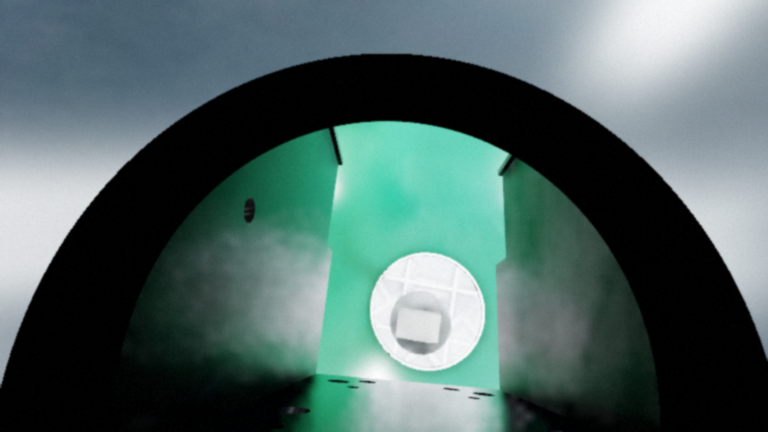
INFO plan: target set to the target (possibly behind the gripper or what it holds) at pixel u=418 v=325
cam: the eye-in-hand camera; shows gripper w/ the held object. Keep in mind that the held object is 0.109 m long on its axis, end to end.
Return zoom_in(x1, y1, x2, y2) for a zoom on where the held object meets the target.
zoom_in(280, 122, 590, 432)
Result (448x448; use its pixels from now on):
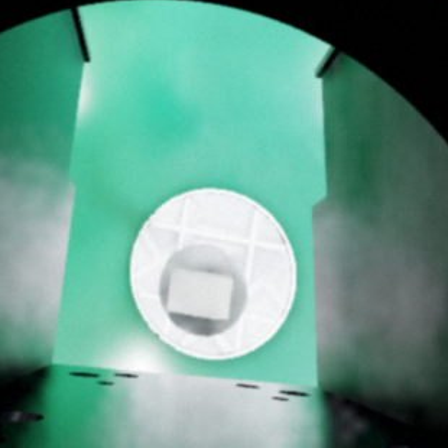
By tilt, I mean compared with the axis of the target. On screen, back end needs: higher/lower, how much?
Lower, 8°
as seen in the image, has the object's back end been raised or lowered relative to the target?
it's been raised.
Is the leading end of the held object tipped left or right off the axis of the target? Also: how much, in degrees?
left, 6°
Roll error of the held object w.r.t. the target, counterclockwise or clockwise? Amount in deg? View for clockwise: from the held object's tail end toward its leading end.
counterclockwise, 6°
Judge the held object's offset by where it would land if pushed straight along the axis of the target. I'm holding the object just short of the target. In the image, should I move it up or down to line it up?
down
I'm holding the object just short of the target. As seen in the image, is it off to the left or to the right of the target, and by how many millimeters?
To the left, 2 mm
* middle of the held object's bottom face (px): (188, 285)
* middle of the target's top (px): (199, 294)
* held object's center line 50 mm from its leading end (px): (211, 262)
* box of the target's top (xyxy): [164, 267, 234, 323]
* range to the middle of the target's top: 15.5 cm
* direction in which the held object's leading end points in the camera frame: [0.01, 0.35, 0.94]
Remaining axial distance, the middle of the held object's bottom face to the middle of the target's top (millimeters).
Unclear from nearly end-on: probably 27 to 44 mm. A look from the side would help.
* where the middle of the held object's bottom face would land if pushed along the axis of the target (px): (192, 276)
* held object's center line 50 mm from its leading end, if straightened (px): (174, 314)
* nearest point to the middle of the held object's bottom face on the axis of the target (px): (197, 308)
